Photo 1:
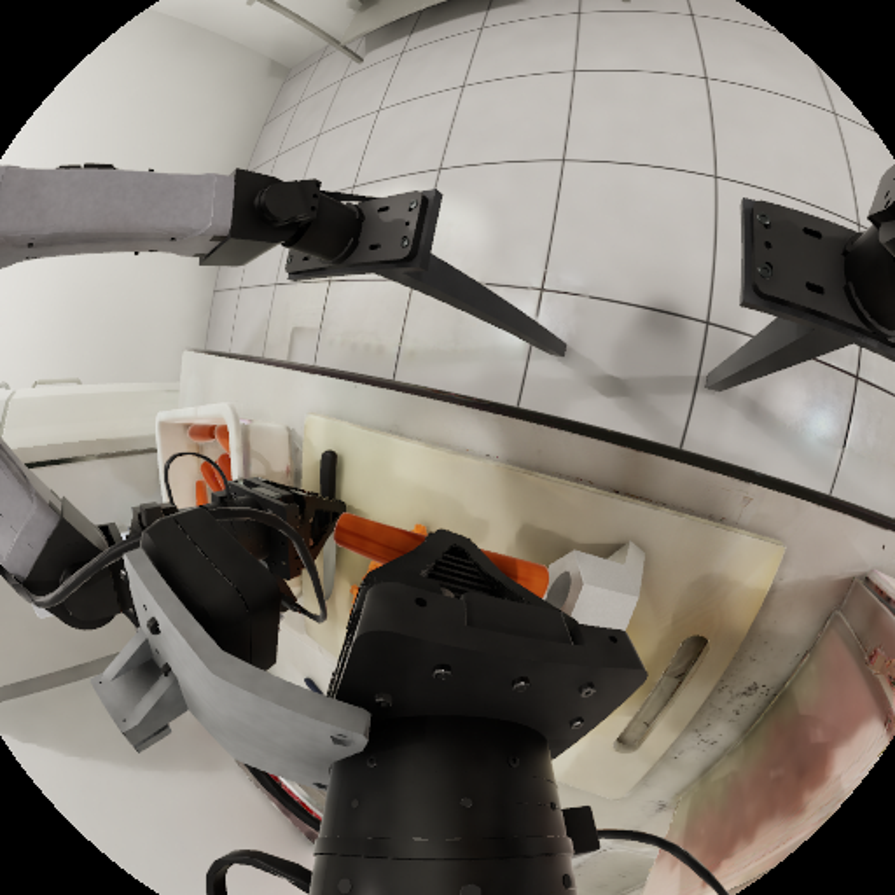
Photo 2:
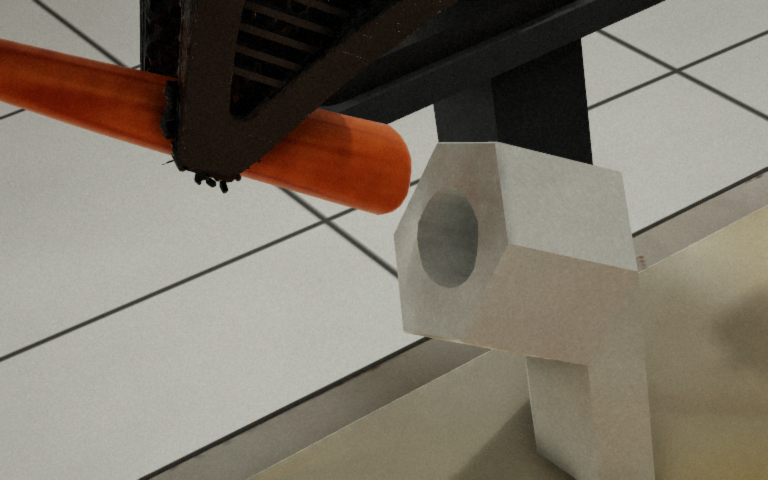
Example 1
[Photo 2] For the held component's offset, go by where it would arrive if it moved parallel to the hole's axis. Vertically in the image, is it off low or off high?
High
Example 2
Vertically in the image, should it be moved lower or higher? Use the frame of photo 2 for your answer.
Lower
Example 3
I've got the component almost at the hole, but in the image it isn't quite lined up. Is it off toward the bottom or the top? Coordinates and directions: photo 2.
top
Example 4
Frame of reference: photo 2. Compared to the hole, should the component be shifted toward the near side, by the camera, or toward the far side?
Toward the near side, 3.2 mm.
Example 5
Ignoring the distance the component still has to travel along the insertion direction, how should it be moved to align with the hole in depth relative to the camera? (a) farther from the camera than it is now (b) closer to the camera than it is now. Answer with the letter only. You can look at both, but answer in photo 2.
b
